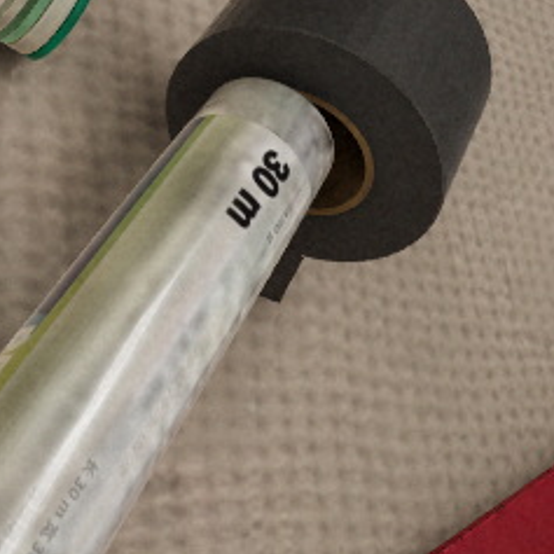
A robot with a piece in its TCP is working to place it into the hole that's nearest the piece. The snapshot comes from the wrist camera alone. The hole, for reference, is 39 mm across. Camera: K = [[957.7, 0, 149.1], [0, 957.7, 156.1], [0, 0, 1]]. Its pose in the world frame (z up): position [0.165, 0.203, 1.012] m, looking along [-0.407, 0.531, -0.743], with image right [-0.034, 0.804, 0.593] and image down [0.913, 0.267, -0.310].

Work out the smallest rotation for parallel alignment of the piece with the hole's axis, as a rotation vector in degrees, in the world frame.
[0, 0, 1]
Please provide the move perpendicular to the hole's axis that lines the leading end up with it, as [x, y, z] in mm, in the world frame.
[5.1, 7.7, 0.5]
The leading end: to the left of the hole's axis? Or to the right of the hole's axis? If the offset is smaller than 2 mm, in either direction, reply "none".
Left
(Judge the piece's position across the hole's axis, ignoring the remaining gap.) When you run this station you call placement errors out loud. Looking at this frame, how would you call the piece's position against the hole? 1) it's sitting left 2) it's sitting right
1
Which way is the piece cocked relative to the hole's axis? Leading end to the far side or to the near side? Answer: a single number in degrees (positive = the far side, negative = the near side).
+1
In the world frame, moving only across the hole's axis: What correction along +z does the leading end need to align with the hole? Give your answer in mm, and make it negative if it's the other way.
+0.5
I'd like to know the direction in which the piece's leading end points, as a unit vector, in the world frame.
[-0.82, 0.57, 0.00]
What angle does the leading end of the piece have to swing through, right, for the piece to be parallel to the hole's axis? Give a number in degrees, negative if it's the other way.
-1
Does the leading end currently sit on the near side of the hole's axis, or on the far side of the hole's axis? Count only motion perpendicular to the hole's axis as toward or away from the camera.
Near side
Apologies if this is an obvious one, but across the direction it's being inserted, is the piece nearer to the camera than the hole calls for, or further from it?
nearer
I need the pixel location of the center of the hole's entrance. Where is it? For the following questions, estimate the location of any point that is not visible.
(295, 154)
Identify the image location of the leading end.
(270, 132)
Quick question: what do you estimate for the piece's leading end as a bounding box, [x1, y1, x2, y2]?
[208, 75, 335, 187]
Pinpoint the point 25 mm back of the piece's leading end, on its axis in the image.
(230, 191)
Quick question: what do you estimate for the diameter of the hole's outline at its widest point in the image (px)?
146 px
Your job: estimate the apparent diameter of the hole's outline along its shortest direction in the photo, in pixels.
101 px
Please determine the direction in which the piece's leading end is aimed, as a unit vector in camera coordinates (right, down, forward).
[0.49, -0.60, 0.64]
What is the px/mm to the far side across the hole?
2.6
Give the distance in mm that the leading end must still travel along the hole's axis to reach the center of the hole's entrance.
1.6 mm
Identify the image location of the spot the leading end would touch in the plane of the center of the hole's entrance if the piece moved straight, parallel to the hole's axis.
(272, 129)
